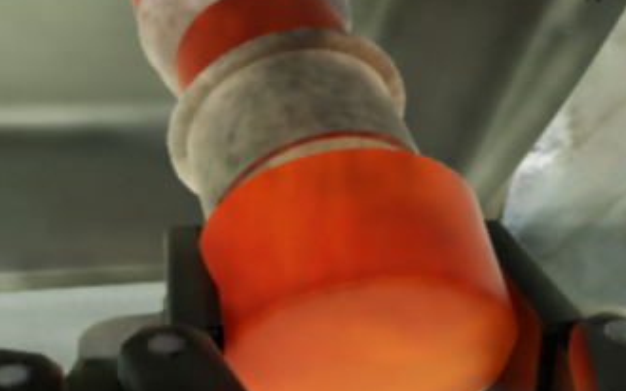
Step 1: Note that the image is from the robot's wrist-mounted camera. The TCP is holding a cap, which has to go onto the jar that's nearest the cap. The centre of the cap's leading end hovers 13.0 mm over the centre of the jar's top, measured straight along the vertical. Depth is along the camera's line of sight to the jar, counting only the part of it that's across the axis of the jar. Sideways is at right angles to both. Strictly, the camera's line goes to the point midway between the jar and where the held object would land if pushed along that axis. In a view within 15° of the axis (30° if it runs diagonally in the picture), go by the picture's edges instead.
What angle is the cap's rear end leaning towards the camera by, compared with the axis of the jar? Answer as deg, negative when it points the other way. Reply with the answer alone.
-2
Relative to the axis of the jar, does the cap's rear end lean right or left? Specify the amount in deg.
9° left
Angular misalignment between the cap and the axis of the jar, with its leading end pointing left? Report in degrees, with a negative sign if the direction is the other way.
-9
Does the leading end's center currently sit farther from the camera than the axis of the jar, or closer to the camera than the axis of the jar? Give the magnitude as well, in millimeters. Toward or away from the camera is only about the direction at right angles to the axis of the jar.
8.9 mm closer
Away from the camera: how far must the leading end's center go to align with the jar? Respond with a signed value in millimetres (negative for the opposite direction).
8.9
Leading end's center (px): [337, 239]
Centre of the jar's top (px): [321, 214]
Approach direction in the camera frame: [-0.19, -0.67, 0.72]
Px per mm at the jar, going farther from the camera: 3.8
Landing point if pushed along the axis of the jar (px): [313, 180]
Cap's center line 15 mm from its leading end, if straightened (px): [369, 315]
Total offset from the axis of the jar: 8.9 mm
